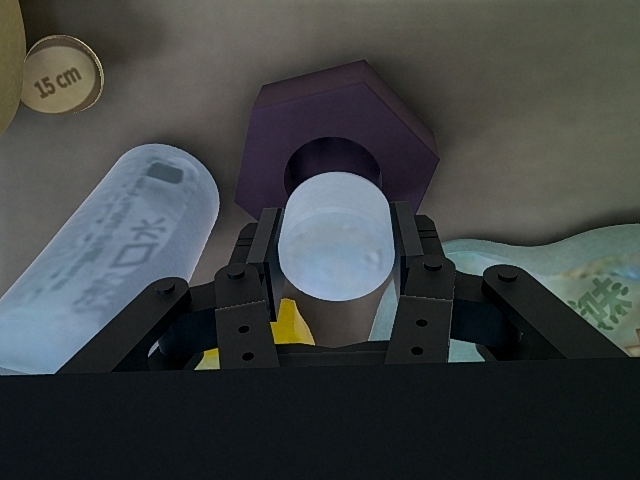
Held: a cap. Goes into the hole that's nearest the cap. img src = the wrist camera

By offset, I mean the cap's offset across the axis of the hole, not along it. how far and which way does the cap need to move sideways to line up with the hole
3.2 mm left
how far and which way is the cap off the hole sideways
3.2 mm right
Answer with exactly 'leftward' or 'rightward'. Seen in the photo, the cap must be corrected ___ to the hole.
leftward
